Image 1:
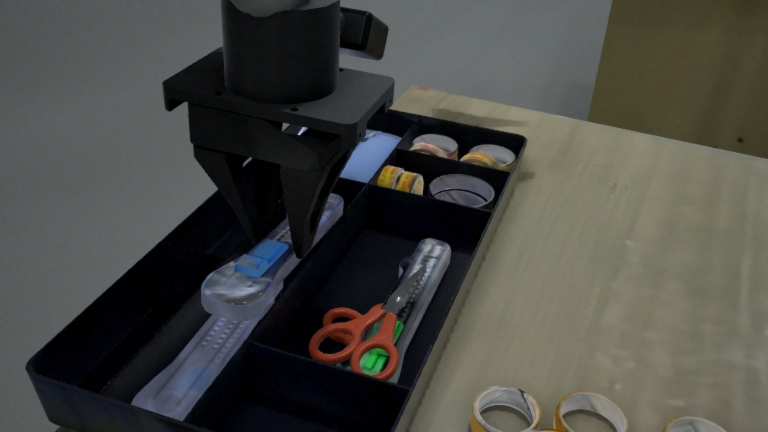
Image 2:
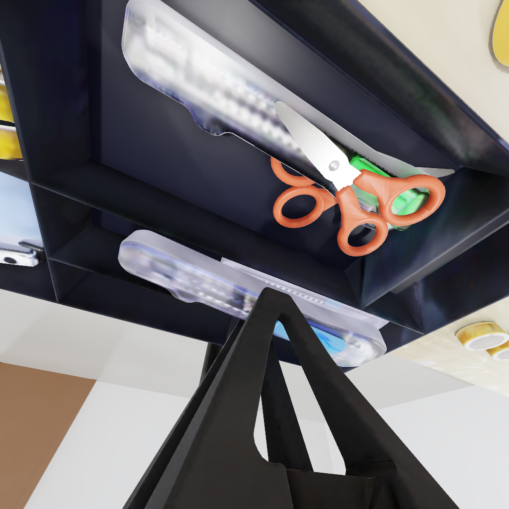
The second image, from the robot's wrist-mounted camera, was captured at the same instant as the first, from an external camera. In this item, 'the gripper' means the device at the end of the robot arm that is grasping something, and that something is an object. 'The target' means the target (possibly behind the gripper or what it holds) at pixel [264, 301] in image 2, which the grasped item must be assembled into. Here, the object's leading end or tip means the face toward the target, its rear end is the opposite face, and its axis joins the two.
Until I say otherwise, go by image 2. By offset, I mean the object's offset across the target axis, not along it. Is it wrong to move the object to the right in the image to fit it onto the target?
No
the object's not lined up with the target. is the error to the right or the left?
to the left
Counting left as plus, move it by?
-2.5 mm
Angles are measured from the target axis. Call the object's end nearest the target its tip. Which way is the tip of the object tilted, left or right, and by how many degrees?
Right, 5 degrees
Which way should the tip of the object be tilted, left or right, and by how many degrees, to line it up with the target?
Left, 5 degrees
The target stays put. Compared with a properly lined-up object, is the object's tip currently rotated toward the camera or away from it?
The tip is rotated 4° away from the camera.
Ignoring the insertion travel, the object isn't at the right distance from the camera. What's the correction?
Move it farther from the camera.
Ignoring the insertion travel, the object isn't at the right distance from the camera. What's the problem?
It's too close to the camera.
